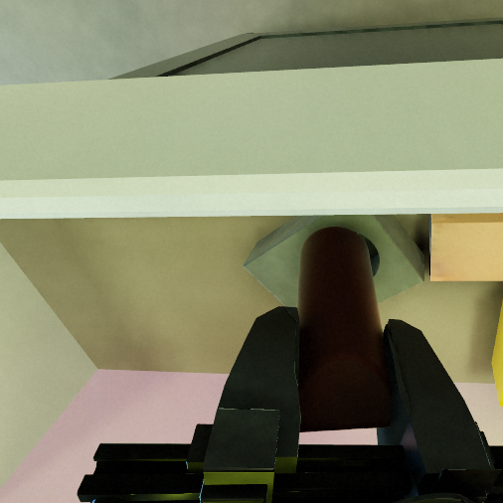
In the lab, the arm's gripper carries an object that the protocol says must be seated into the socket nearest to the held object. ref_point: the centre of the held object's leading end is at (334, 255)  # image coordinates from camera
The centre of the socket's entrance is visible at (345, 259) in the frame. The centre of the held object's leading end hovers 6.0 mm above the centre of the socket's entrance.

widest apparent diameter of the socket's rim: 68 px
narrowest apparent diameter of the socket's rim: 55 px
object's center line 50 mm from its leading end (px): (339, 350)
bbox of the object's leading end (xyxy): [300, 225, 368, 282]
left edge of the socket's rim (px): (312, 250)
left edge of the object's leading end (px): (300, 249)
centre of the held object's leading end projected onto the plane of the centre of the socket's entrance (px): (337, 247)
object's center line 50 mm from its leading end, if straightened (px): (306, 349)

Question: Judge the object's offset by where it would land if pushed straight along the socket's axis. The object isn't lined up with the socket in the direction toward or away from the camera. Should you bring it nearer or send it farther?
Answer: Farther

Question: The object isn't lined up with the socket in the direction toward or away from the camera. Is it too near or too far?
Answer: Too near

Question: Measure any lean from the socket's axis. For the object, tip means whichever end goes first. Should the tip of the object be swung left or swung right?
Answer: It should be swung right.

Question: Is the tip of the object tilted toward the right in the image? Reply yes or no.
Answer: no
